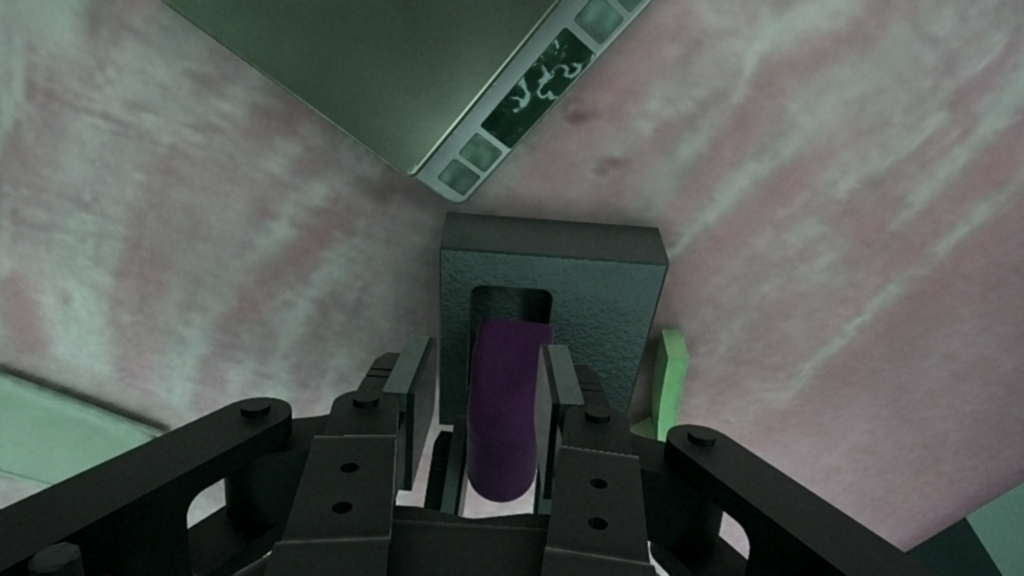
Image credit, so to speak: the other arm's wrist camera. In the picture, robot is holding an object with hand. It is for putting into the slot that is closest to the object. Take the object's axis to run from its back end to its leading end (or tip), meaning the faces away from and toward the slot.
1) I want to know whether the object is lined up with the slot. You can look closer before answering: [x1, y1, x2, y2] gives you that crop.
[370, 200, 640, 470]
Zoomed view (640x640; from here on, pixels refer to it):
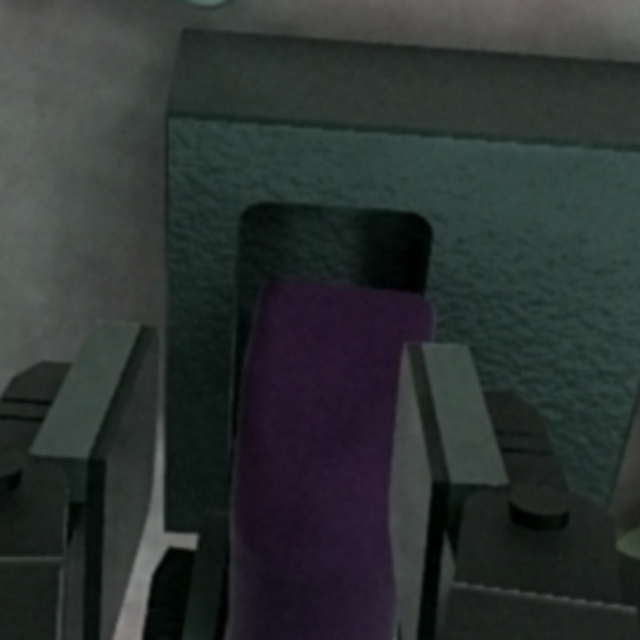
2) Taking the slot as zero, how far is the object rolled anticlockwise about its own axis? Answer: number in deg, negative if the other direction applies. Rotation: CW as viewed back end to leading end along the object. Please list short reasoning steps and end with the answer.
Across its leading end, its midline runs from (256, 410) to (421, 429)
Matched to the slot, that would run from (256, 408) to (421, 430)
So it's rolled about 1° anticlockwise
So: 1
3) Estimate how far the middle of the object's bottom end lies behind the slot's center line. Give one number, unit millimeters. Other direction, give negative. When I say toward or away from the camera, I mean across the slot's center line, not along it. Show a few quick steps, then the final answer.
Leading end at (338, 419), slot at (322, 364)
Gap along the axis ≈ 8.1 mm
Pushed straight in, it lands at (339, 385)
Its miss has a component of 21.0 px away from the viewer
Scale that way ≈ 4.28 px/mm
Offset = 21.0 / 4.28 = 4.9 mm
So: 4.9
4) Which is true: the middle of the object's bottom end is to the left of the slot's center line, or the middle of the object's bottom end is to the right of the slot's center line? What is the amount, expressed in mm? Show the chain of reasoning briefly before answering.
Leading end at (338, 419), slot at (322, 364)
Gap along the axis ≈ 8.1 mm
Pushed straight in, it lands at (339, 385)
Its miss has a component of 17.6 px to the right
Scale that way ≈ 5.89 px/mm
Offset = 17.6 / 5.89 = 3.0 mm
So: right, 3.0 mm
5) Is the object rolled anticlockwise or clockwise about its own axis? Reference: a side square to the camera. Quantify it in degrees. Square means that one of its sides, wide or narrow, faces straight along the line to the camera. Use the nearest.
anticlockwise, 3 deg
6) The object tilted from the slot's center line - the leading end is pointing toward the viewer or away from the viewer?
toward
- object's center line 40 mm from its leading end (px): (307, 630)
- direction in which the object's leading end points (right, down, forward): [0.11, -0.66, 0.74]
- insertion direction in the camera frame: [0.02, -0.61, 0.80]
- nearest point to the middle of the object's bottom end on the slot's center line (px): (321, 398)
